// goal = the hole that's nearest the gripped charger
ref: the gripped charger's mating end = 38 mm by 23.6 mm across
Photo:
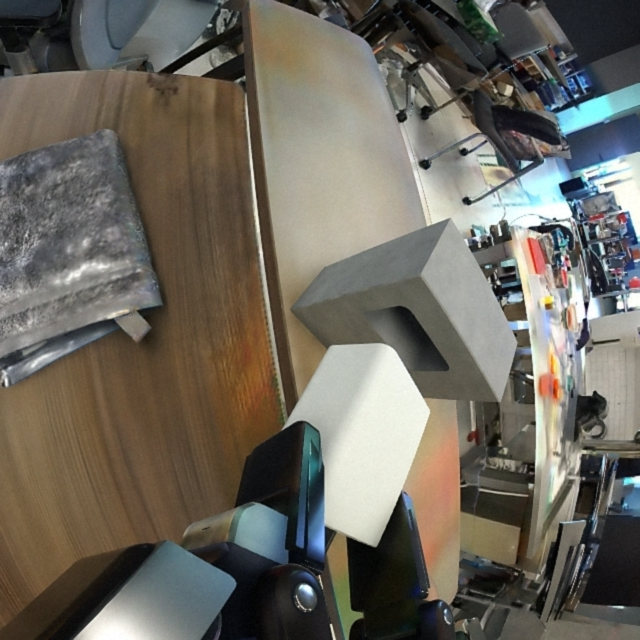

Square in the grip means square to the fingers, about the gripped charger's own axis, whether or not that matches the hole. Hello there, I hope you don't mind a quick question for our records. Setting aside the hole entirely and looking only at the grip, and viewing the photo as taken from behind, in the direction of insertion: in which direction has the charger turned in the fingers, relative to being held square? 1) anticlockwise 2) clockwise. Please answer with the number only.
2

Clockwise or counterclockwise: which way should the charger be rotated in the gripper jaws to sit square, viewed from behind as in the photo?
Counterclockwise

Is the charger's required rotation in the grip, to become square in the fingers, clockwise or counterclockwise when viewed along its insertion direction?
Counterclockwise

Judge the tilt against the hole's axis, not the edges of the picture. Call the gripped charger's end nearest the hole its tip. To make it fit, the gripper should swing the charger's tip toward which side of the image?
Right

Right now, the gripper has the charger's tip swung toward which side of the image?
Left

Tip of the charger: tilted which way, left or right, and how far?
6° to the left

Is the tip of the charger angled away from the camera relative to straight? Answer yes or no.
yes

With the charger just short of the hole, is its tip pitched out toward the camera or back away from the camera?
Back away from the camera

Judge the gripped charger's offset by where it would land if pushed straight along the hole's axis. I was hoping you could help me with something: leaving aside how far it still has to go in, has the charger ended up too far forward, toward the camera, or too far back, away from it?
forward

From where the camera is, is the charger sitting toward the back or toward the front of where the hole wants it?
front

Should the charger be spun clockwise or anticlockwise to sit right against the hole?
anticlockwise

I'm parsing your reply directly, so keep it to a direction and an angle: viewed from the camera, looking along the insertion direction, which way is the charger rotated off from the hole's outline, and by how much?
clockwise 10°

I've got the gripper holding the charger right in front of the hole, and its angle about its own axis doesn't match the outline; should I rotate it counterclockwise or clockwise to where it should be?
Rotate it 10° counterclockwise.
